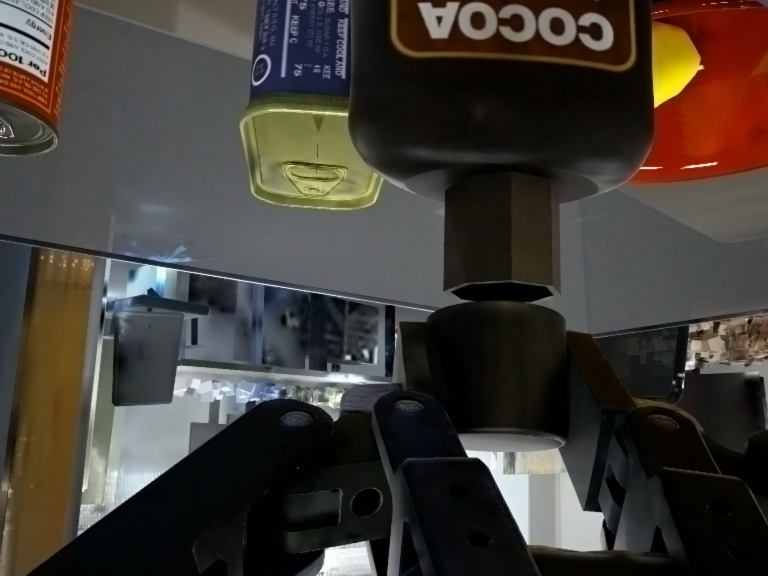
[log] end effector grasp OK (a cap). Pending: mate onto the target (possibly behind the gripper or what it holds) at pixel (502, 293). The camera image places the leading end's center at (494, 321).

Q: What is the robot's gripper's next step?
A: Swing the cap's rear end 6.9 degrees away from the camera, pivoting on its leading end. Shift the cap 1.5 mm right and 2.7 mm towards the camera. Then slide it straight on.
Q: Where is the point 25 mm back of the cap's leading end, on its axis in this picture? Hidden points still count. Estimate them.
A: (494, 436)
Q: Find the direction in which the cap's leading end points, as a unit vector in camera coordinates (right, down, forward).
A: [0.05, -0.95, 0.32]
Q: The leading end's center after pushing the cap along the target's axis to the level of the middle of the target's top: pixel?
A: (495, 296)
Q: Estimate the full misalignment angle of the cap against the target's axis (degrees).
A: 6.9 degrees
